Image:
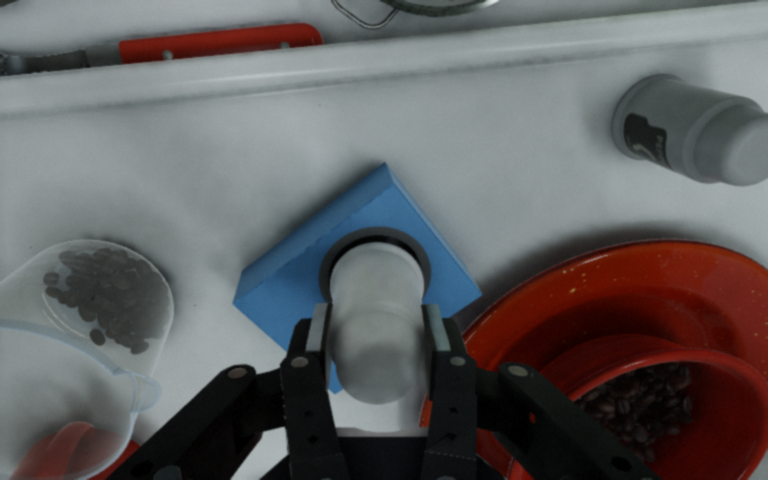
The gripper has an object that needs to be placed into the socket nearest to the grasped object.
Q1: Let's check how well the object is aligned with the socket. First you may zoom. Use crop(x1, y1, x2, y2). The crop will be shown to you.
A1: crop(210, 140, 510, 440)
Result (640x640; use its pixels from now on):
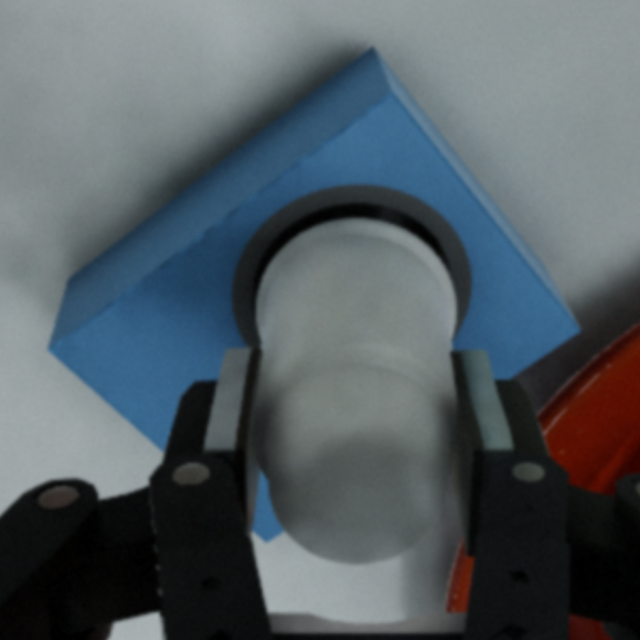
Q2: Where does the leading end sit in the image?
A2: [356, 309]
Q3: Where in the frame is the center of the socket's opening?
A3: [353, 294]
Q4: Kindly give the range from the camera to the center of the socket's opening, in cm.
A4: 23.7 cm
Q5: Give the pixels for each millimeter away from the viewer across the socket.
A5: 3.8
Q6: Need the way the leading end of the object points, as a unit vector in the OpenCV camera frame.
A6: [-0.02, -0.35, 0.94]
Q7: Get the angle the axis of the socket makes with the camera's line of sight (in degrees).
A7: 30.6
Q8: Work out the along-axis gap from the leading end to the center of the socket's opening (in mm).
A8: 5.3
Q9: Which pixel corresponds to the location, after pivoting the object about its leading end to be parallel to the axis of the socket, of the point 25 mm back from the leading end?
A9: [369, 372]
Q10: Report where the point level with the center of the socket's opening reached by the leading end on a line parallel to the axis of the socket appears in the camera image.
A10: [353, 297]
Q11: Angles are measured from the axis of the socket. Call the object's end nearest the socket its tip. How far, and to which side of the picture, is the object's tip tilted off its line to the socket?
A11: 4.9° to the right
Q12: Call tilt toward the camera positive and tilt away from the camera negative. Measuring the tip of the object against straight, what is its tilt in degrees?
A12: -6.1°
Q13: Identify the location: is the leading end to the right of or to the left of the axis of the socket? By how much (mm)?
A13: 0.0 mm
